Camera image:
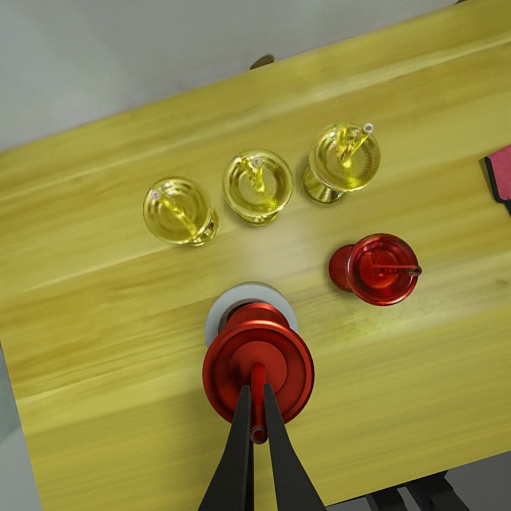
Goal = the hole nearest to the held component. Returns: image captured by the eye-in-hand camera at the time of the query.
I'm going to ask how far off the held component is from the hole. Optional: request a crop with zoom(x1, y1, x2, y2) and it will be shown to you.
zoom(160, 230, 390, 460)
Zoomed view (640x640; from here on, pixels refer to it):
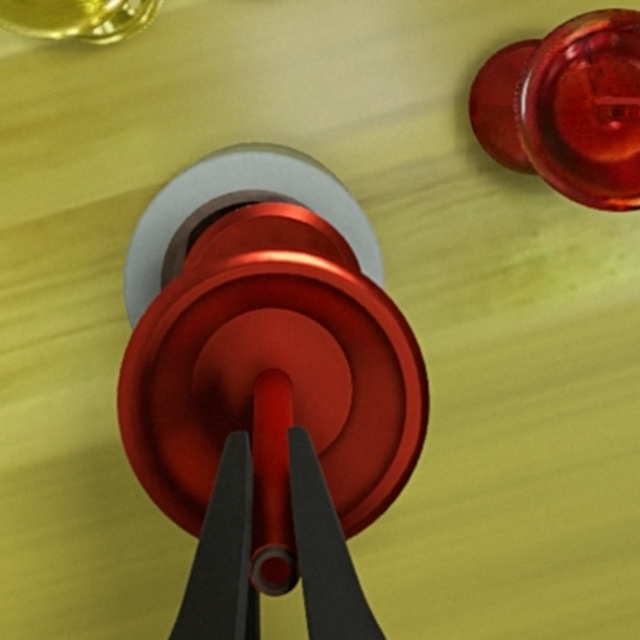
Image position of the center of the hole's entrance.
(253, 283)
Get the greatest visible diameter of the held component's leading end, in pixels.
186 px
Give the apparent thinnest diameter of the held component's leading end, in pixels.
183 px
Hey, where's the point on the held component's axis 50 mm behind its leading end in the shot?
(272, 356)
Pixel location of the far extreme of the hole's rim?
(247, 366)
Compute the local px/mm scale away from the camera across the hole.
2.5
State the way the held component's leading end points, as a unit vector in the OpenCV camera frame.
[0.01, 0.01, 1.00]
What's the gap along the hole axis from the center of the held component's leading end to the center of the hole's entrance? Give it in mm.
34.1 mm
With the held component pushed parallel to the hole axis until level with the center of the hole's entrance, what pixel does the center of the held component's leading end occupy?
(272, 268)
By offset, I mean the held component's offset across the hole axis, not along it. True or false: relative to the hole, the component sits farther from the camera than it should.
False
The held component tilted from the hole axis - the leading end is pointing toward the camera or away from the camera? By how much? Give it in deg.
toward, 1°
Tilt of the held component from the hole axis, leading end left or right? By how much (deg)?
left, 1°
